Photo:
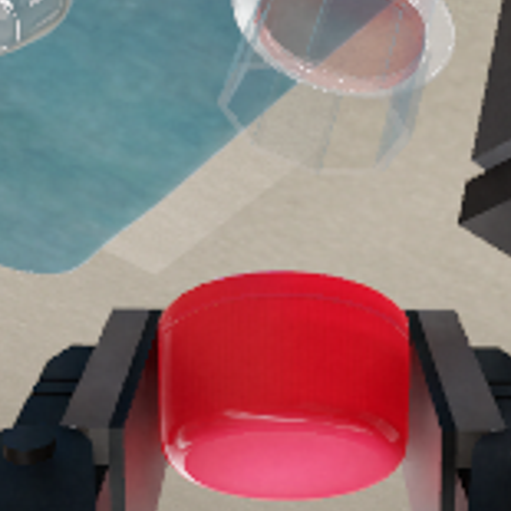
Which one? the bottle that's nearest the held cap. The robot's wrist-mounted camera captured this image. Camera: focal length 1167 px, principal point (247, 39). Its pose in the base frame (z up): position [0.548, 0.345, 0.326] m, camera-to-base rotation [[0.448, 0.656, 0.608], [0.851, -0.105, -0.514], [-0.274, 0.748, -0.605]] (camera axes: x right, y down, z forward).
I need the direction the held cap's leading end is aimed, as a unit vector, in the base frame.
[-0.12, -0.22, -0.97]
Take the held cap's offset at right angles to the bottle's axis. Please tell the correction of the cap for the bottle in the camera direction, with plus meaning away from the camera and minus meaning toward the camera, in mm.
-12.5 mm
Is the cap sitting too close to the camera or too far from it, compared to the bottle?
Too far
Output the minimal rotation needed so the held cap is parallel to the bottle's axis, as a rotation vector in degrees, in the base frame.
[13, -7, 0]
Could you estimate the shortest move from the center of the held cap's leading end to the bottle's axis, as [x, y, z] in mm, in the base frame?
[-12.6, 3.8, 0.0]
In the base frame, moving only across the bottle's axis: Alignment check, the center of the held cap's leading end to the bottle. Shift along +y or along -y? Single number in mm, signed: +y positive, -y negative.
3.8
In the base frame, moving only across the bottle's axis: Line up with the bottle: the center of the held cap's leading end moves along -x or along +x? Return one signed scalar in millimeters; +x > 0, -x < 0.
-12.6
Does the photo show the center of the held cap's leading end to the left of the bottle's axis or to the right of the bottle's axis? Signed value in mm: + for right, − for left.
3.9
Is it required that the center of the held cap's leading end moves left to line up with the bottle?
Yes
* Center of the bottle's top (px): (312, 120)
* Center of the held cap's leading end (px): (283, 327)
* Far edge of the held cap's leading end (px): (268, 376)
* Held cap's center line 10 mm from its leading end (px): (283, 403)
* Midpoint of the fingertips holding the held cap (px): (284, 399)
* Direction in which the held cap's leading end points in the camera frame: [0.02, -0.78, 0.63]
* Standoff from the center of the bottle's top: 23.5 mm
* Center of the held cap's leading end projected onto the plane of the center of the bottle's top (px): (326, 177)
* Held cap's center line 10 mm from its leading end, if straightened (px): (263, 400)
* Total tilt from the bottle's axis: 15°
